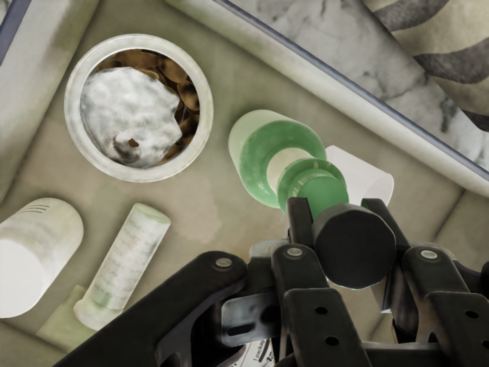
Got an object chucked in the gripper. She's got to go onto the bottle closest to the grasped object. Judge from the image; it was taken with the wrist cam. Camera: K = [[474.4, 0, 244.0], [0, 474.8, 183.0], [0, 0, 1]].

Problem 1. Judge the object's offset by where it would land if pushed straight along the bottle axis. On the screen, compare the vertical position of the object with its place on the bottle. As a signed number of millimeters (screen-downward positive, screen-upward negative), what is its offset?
+3 mm
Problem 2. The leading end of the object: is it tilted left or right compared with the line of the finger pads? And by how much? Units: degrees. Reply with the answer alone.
1 degree right
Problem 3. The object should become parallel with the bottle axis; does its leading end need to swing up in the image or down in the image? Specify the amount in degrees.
6 degrees up
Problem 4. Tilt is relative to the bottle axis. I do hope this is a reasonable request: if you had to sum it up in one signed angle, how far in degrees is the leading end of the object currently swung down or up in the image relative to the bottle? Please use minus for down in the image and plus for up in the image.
-6°
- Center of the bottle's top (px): (322, 203)
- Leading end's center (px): (345, 239)
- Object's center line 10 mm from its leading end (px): (351, 247)
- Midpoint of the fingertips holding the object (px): (331, 222)
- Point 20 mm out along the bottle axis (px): (338, 218)
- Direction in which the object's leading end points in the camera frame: [0.02, -0.10, 0.99]
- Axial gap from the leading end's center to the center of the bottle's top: 31 mm
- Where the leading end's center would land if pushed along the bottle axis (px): (320, 212)
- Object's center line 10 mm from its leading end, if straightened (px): (355, 250)
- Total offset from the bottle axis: 4 mm
